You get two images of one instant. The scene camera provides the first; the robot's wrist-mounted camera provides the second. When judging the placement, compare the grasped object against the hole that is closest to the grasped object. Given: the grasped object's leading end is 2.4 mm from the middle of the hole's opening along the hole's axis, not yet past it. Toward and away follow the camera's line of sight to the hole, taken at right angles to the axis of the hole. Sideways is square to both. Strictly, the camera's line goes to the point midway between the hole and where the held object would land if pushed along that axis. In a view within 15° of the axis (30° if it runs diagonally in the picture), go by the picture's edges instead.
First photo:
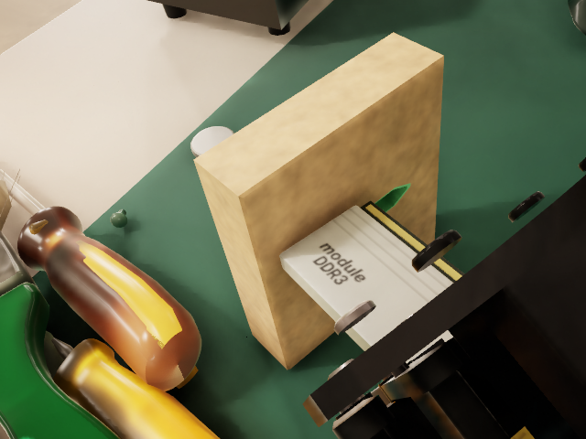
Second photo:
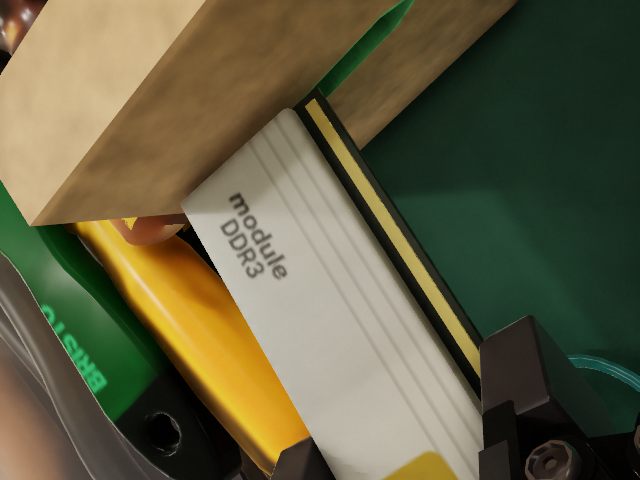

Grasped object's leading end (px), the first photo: (326, 230)
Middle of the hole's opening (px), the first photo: (369, 216)
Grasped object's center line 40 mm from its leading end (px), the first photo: (434, 325)
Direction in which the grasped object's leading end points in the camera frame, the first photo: [-0.58, -0.53, 0.62]
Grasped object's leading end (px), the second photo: (248, 148)
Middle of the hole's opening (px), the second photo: (343, 68)
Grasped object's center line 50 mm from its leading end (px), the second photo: (416, 424)
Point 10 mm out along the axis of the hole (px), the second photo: (380, 112)
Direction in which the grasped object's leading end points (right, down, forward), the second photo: [-0.51, -0.84, 0.19]
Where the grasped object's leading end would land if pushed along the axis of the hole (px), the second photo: (240, 137)
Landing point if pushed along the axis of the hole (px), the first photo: (320, 225)

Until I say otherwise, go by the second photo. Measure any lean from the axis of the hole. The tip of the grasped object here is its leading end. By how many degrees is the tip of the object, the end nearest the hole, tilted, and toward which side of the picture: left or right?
5.0° to the right

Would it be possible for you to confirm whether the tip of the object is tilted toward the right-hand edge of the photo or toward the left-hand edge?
It is tilted toward the right-hand edge.

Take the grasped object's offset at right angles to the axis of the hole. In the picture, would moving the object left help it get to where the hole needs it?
No
